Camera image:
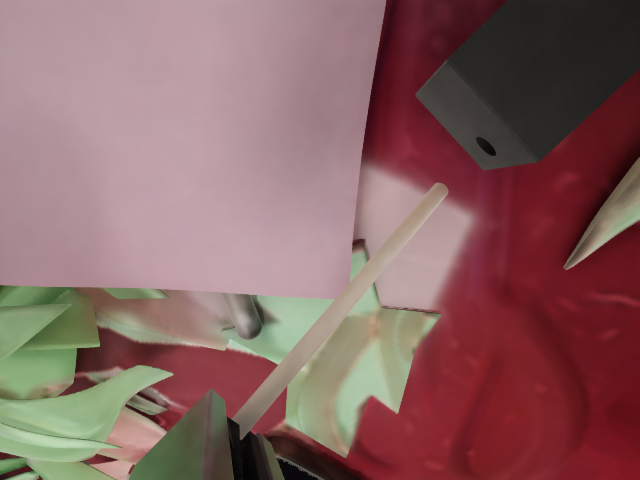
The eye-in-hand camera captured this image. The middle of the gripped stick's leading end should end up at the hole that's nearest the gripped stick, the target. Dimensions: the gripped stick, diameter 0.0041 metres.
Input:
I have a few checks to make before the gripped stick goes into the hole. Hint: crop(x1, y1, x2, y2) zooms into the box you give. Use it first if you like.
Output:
crop(380, 130, 550, 300)
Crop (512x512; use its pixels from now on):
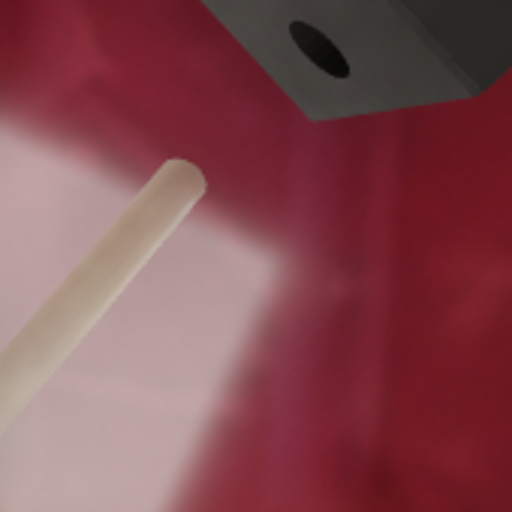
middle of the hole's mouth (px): (319, 49)
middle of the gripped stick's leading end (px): (187, 174)
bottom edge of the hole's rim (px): (347, 77)
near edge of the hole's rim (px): (329, 39)
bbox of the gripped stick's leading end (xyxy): [165, 155, 208, 193]
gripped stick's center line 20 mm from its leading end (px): (53, 332)
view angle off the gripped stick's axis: 53.4°
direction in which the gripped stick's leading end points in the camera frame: [0.64, -0.68, 0.36]
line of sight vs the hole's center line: 71.0°
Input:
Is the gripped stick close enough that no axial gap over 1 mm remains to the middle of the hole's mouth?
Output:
no
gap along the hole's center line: 15.1 mm
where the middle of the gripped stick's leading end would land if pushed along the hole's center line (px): (318, 50)
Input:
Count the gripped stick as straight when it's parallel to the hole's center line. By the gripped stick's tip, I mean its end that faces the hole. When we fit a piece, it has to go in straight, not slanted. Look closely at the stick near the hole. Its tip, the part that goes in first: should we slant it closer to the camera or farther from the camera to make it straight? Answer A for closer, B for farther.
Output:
A
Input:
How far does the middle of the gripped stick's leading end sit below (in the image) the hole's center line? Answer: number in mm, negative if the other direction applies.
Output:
0.1
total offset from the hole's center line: 0.3 mm
